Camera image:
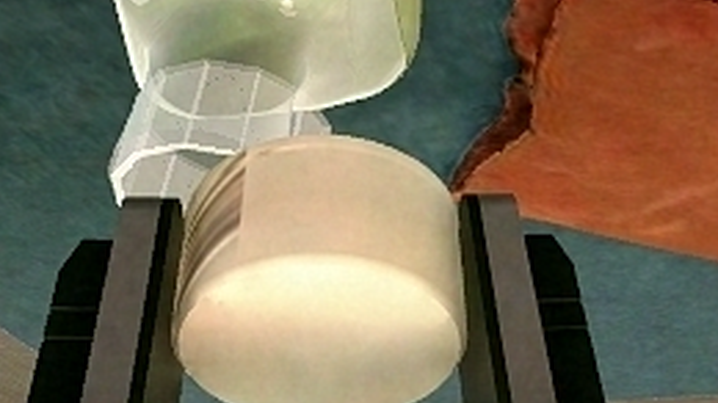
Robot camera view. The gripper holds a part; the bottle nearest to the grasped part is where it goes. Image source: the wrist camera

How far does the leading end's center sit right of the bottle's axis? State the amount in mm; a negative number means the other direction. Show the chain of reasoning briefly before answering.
Leading end at (323, 234), bottle at (215, 206)
Gap along the axis ≈ 10.1 mm
Pushed straight on, it lands at (333, 176)
Its miss has a component of 108.5 px right
Scale that way ≈ 6.58 px/mm
Offset = 108.5 / 6.58 = 16.5 mm
Answer: 16.5

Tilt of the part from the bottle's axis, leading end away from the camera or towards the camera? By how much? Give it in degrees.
away, 11°

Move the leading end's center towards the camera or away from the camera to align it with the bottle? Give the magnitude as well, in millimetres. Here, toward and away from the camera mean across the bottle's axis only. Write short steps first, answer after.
Leading end at (323, 234), bottle at (215, 206)
Gap along the axis ≈ 10.1 mm
Pushed straight on, it lands at (333, 176)
Its miss has a component of 53.7 px towards the camera
Scale that way ≈ 3.53 px/mm
Offset = 53.7 / 3.53 = 15.2 mm
Answer: away, 15.2 mm

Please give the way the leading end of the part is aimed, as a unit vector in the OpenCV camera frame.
[-0.04, -0.75, 0.66]

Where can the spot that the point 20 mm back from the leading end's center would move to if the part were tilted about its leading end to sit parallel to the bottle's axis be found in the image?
(301, 364)
